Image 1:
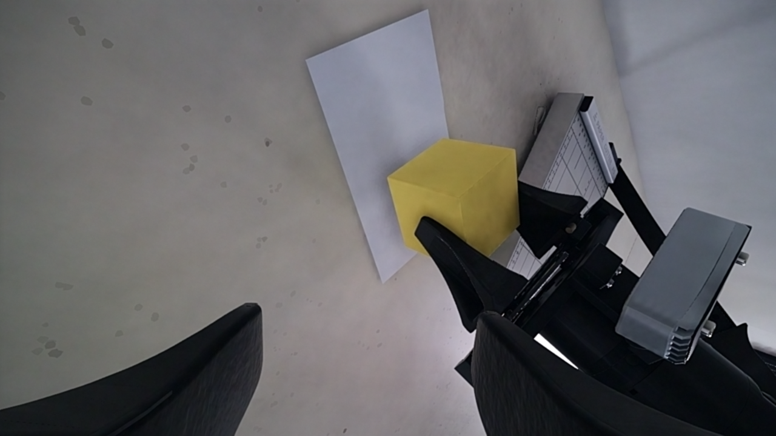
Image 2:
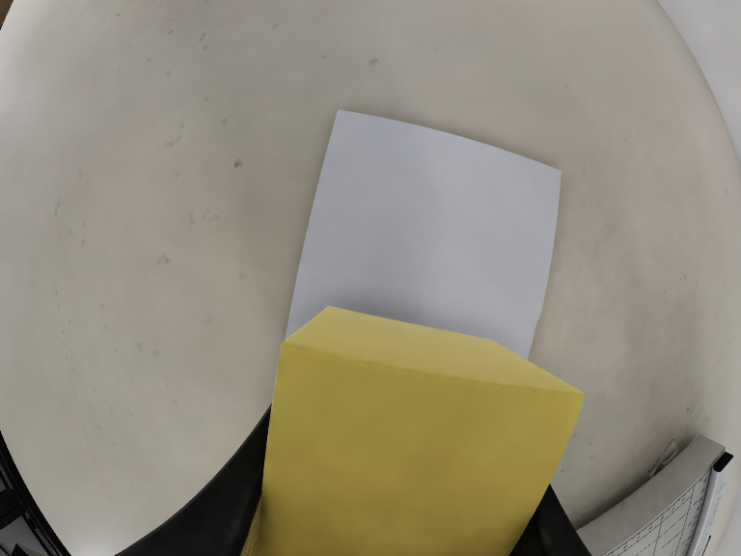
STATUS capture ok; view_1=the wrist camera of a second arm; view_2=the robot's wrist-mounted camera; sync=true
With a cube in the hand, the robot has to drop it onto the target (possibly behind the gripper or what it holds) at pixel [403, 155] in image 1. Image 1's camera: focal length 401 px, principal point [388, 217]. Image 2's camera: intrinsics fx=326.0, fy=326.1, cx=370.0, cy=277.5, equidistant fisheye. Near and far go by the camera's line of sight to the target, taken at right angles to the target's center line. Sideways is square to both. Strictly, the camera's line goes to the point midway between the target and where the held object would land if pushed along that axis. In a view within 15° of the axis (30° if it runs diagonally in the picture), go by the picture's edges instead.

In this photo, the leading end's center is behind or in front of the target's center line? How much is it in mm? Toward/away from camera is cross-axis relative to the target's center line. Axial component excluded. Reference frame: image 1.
Behind, 10 mm

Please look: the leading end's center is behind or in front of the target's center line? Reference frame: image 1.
Behind

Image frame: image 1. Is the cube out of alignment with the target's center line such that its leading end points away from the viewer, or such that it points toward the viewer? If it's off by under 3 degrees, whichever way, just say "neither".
neither
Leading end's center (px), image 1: [423, 192]
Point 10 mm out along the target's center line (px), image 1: [413, 157]
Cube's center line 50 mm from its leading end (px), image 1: [481, 209]
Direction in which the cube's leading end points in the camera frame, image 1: [-0.69, -0.26, 0.67]
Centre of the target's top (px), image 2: [418, 333]
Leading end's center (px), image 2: [393, 402]
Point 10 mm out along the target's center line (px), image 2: [421, 338]
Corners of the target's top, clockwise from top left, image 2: [337, 110], [561, 169], [474, 510], [264, 477]
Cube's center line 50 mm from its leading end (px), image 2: [406, 486]
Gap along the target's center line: 19 mm
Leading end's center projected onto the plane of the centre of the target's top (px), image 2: [390, 384]
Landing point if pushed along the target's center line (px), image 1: [404, 187]
